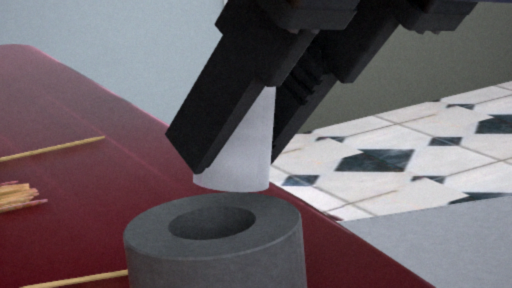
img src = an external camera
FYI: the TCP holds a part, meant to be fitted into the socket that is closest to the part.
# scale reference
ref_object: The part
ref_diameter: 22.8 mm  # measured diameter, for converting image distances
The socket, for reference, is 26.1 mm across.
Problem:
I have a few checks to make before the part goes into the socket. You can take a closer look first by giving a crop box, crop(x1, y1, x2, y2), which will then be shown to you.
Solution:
crop(140, 88, 340, 288)
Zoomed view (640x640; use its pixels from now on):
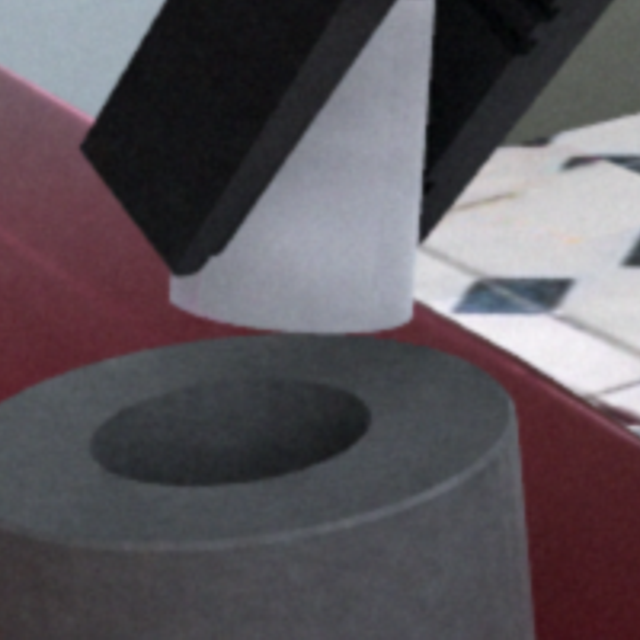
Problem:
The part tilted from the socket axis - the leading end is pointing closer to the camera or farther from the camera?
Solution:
Closer
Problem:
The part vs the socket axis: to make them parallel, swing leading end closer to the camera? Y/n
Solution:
No
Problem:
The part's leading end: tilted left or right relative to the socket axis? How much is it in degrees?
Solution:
11 degrees left
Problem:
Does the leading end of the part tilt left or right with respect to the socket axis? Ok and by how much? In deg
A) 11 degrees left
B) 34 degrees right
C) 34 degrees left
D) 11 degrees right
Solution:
A
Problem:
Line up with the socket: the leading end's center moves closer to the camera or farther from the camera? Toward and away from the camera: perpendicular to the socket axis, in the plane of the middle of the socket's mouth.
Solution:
Closer
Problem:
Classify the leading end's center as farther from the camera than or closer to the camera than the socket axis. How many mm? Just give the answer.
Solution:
6.6 mm farther
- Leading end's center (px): (290, 305)
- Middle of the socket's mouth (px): (230, 430)
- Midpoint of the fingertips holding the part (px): (257, 195)
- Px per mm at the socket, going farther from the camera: 3.9
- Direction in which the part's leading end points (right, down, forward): [-0.09, 0.98, 0.17]
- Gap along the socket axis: 9.0 mm
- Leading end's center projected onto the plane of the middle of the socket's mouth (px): (300, 397)
